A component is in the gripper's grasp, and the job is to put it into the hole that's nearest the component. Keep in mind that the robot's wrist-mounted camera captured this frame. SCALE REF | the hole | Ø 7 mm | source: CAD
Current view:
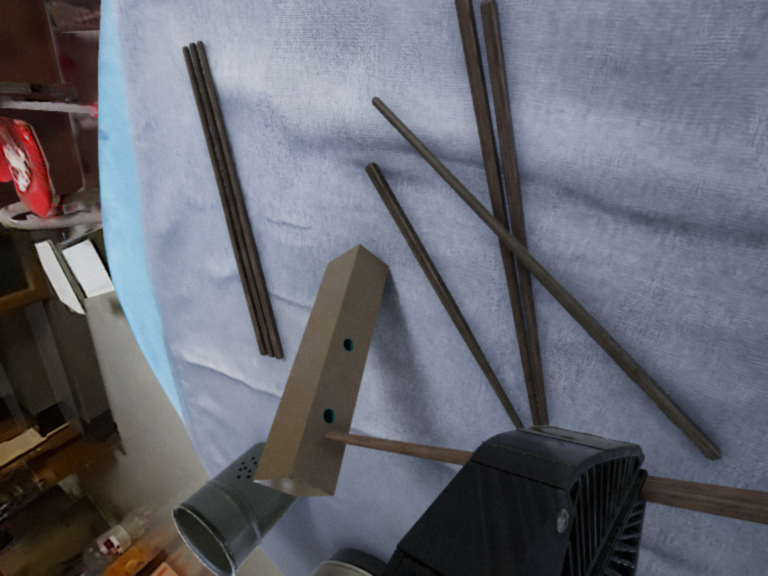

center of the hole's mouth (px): [329, 416]
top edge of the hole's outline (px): [328, 408]
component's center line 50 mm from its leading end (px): [413, 449]
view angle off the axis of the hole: 37°
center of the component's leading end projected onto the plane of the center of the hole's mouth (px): [323, 436]

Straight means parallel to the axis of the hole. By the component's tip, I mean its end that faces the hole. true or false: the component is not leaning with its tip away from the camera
true

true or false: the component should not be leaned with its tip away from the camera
false

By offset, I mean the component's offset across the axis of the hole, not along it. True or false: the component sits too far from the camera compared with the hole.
False

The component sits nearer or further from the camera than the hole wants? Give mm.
Nearer, 5 mm.

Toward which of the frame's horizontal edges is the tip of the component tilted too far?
Toward the top edge

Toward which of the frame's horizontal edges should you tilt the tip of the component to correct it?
Toward the bottom edge
